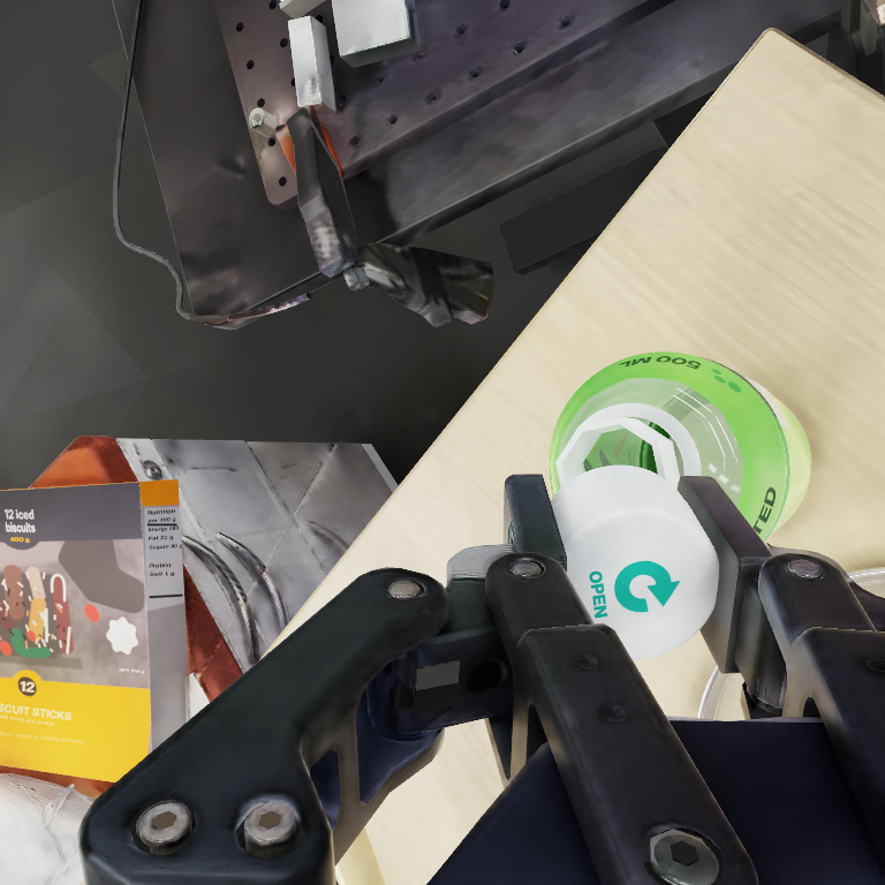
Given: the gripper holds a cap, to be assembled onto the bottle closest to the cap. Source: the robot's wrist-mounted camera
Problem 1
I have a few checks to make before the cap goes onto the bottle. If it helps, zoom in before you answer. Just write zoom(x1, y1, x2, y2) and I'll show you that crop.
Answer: zoom(460, 400, 800, 740)
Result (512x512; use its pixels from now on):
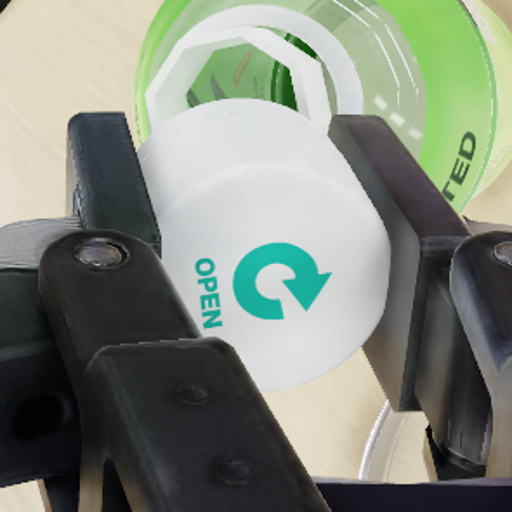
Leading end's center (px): (232, 205)
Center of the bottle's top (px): (226, 111)
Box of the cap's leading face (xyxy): [116, 97, 348, 307]
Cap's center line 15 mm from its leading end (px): (256, 259)
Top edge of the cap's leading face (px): (239, 96)
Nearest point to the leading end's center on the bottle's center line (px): (190, 114)
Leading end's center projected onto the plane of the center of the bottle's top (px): (265, 193)
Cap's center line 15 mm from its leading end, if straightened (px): (200, 217)
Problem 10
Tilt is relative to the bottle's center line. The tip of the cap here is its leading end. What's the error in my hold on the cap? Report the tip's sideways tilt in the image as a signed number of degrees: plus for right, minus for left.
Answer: -24°
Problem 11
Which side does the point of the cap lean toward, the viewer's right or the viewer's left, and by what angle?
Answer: The viewer's left, 24°
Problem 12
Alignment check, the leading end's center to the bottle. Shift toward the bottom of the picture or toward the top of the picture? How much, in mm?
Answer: Up, 11.6 mm
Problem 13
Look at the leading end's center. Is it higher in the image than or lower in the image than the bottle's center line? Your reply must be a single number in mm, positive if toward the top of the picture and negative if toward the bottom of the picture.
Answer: -11.6
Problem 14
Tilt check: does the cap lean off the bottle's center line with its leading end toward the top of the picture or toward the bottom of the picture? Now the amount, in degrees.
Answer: Up, 19°
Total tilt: 31°
